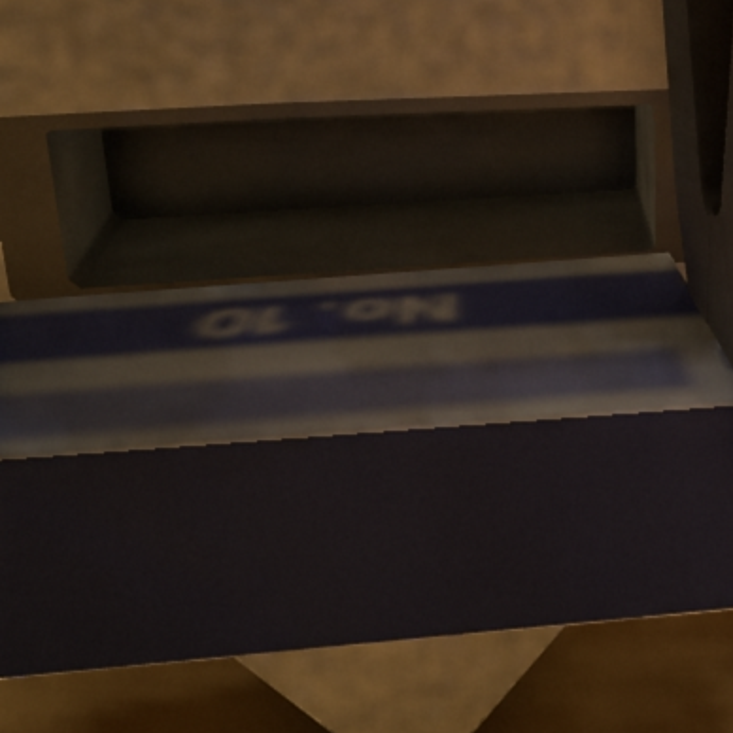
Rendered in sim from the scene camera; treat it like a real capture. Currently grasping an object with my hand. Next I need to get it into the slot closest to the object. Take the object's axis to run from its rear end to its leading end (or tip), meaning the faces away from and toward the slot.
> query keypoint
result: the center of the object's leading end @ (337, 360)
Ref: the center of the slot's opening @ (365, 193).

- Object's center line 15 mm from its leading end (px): (312, 452)
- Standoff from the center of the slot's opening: 26 mm
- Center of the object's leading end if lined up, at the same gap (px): (340, 320)
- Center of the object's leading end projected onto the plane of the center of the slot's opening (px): (362, 226)
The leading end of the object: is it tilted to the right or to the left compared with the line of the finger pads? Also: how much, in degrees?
3 degrees right
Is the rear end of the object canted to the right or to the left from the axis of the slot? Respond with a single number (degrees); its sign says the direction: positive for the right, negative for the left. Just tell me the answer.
-1
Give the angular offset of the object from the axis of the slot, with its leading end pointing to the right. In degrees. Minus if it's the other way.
1
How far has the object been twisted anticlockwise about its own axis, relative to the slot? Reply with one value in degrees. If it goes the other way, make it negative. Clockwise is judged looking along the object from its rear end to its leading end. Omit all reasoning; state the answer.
0
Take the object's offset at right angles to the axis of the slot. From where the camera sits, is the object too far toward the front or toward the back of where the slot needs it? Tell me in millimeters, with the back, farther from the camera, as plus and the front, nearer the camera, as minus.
+3 mm
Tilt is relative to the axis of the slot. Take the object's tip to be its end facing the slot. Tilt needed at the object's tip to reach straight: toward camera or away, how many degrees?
Toward, 4°
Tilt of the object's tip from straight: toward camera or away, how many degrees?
Away, 4°
